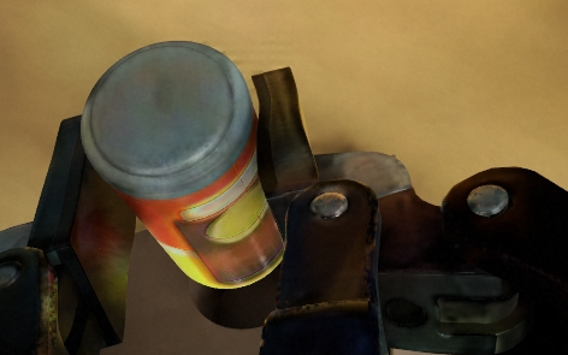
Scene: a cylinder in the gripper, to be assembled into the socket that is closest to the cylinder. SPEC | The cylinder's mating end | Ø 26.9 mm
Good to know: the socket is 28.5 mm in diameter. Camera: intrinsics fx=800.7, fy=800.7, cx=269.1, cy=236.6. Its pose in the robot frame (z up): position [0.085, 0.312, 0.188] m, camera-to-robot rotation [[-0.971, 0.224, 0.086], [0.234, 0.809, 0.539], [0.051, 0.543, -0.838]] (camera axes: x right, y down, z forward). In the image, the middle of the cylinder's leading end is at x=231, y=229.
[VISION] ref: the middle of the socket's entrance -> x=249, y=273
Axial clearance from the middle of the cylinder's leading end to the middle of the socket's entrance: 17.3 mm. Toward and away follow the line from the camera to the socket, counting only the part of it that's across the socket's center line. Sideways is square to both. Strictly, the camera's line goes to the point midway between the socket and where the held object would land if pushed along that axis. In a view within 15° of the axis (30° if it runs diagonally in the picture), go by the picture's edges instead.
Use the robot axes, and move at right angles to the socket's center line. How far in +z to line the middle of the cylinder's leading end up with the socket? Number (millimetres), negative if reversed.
0
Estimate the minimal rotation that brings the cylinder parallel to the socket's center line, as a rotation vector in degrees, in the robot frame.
[12, 0, 0]
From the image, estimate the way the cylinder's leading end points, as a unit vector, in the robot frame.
[-0.01, 0.83, -0.56]
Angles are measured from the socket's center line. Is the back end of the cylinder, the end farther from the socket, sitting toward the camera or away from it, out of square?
Toward the camera
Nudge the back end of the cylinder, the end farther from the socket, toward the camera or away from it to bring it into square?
Away from it
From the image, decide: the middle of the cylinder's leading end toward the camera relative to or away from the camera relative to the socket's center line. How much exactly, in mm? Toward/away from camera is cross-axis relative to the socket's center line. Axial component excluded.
0 mm
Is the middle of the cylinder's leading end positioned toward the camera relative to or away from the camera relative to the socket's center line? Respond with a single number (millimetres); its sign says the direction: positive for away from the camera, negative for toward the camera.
0
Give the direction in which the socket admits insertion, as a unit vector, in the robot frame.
[0.00, 0.92, -0.38]
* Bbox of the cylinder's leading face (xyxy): [170, 173, 294, 289]
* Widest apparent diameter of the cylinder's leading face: 128 px
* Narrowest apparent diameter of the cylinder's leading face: 113 px
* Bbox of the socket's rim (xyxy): [188, 222, 311, 328]
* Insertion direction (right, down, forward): [0.20, 0.54, 0.82]
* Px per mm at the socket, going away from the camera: 3.7
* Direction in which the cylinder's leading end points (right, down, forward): [0.17, 0.36, 0.91]
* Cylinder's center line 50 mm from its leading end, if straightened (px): x=157, y=58
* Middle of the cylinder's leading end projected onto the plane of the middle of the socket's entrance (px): x=249, y=271
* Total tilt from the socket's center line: 12°
